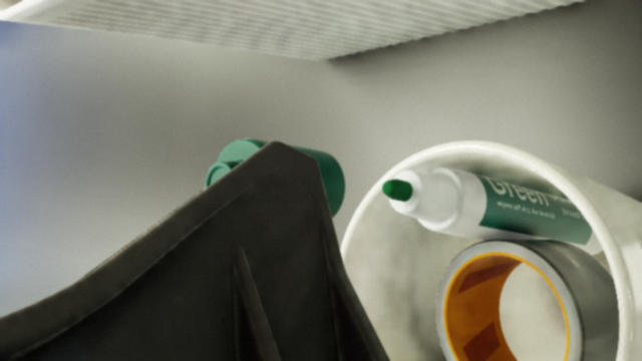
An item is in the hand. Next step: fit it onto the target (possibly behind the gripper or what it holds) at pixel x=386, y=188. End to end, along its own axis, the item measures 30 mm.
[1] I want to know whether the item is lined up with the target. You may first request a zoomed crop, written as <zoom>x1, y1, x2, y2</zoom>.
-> <zoom>260, 100, 420, 260</zoom>
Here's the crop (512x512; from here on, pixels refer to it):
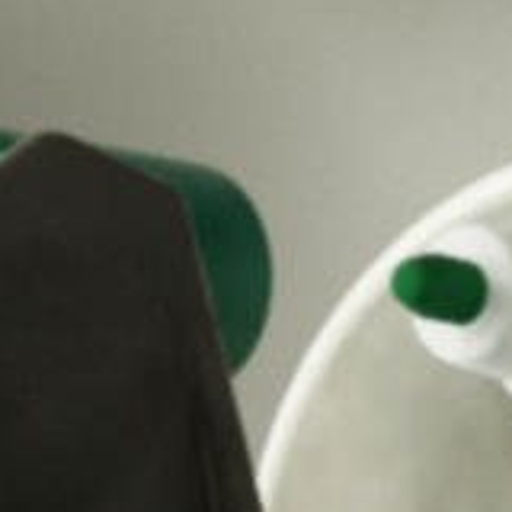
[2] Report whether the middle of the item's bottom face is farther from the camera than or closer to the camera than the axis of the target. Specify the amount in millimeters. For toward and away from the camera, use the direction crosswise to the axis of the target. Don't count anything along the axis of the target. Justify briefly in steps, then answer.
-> Leading end at (186, 280), target at (405, 282)
Gap along the axis ≈ 17.8 mm
Pushed straight on, it lands at (341, 290)
Its miss has a component of 63.8 px farther from the camera
Scale that way ≈ 10.23 px/mm
Offset = 63.8 / 10.23 = 6.2 mm
Answer: 6.2 mm farther
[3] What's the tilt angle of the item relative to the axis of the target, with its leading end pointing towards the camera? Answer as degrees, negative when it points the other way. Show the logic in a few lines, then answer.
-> If it were straight, the item would be seen about 43° from end-on
It's seen about 42° from end-on
Its rear end leans 43 - 42 = 1° closer to the camera, so its leading end points farther from the camera
Answer: -1
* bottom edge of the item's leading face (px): (180, 400)
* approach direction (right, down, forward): [0.68, 0.05, 0.73]
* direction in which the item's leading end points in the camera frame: [0.66, 0.04, 0.75]
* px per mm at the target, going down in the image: 13.2
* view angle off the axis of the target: 37°
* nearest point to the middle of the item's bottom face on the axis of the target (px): (252, 272)
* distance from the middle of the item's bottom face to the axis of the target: 6.3 mm
